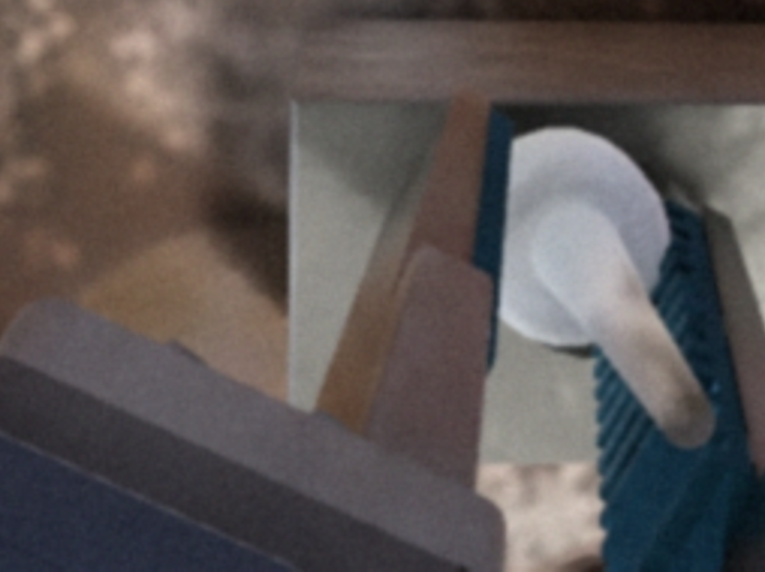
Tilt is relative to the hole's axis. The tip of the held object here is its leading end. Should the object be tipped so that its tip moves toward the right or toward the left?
Its tip should move toward the right.
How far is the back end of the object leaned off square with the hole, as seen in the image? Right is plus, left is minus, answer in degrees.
5°
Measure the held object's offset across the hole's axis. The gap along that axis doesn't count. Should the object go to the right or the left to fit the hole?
It should go to the right.
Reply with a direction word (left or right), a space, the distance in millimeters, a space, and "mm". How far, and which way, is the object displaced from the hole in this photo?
left 4 mm
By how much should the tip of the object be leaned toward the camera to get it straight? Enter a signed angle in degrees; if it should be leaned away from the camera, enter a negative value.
12°
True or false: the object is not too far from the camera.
True
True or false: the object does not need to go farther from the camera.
False
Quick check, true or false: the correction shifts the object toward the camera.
False
